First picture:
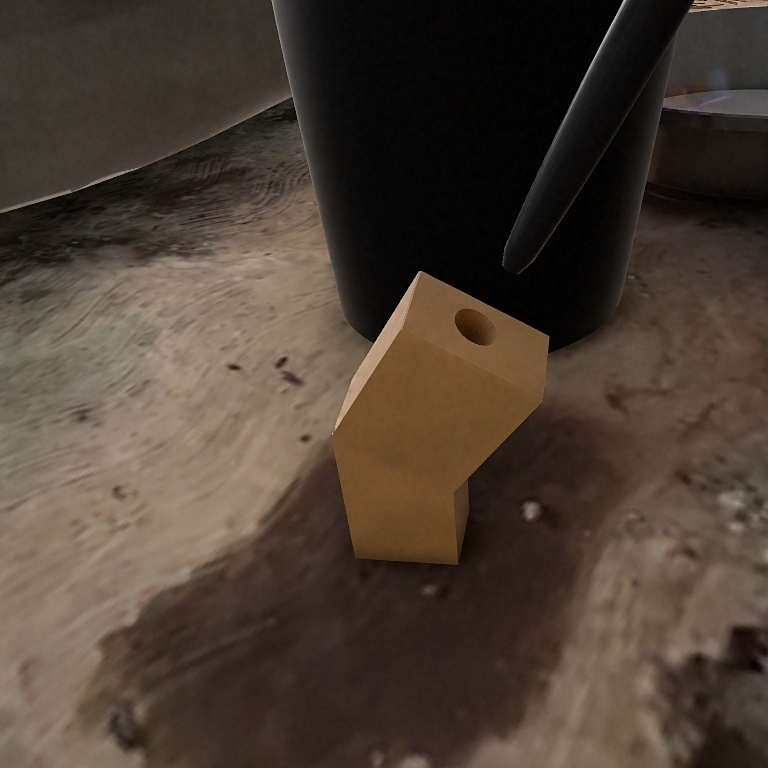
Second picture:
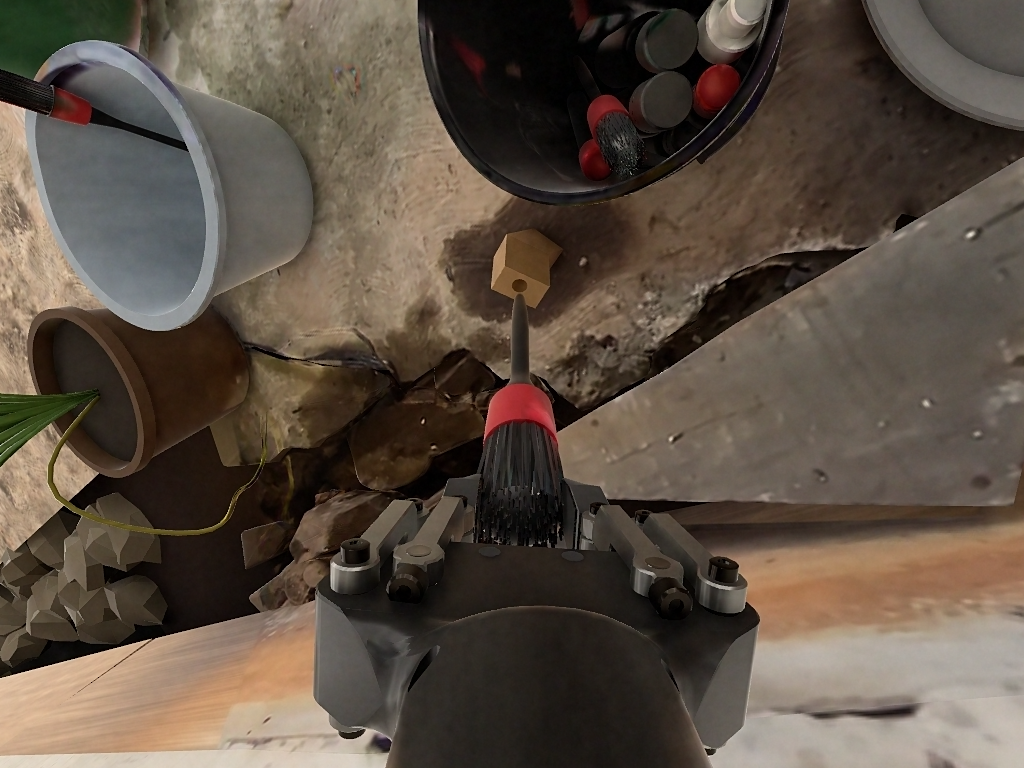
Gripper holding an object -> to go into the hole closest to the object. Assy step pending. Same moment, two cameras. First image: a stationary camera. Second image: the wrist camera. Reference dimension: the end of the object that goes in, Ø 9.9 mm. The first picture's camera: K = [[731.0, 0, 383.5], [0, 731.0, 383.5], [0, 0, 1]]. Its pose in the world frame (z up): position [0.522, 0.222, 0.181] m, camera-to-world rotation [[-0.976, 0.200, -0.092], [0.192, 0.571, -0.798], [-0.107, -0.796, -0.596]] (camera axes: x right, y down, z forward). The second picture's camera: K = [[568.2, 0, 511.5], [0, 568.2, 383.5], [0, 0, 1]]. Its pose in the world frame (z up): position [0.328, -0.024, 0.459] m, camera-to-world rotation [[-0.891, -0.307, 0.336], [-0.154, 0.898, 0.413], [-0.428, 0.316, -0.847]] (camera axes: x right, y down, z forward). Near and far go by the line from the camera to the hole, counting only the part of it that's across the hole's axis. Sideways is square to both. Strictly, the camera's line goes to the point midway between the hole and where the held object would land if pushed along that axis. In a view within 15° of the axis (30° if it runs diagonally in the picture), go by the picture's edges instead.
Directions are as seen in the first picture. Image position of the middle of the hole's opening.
(475, 326)
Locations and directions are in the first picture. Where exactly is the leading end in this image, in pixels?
(511, 268)
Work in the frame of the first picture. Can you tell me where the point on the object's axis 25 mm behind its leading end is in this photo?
(567, 166)
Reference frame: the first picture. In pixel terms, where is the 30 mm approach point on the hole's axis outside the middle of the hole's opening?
(546, 234)
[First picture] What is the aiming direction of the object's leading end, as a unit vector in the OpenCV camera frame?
[-0.36, 0.73, 0.58]
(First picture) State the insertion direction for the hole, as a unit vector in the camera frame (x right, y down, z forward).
[-0.39, 0.58, 0.72]
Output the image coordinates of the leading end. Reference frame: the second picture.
(519, 296)
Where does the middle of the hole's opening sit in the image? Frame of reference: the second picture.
(519, 285)
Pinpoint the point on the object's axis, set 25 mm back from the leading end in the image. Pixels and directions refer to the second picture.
(519, 310)
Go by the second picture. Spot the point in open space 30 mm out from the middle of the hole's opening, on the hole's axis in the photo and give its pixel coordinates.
(518, 310)
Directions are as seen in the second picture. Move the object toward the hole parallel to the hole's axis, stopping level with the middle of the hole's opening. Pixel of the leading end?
(520, 282)
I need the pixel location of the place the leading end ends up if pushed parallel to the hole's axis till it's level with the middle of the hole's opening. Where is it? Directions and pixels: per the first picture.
(473, 318)
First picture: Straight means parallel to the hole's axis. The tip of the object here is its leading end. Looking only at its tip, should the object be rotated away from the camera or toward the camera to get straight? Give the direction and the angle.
Away from the camera, 9°
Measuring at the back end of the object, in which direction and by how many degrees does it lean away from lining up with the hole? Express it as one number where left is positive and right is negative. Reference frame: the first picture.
+7°
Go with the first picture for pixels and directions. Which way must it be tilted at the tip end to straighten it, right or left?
left
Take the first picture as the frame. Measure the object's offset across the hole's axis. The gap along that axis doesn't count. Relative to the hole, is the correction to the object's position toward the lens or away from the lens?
Toward the lens
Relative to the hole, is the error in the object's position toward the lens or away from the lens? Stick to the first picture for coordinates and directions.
Away from the lens
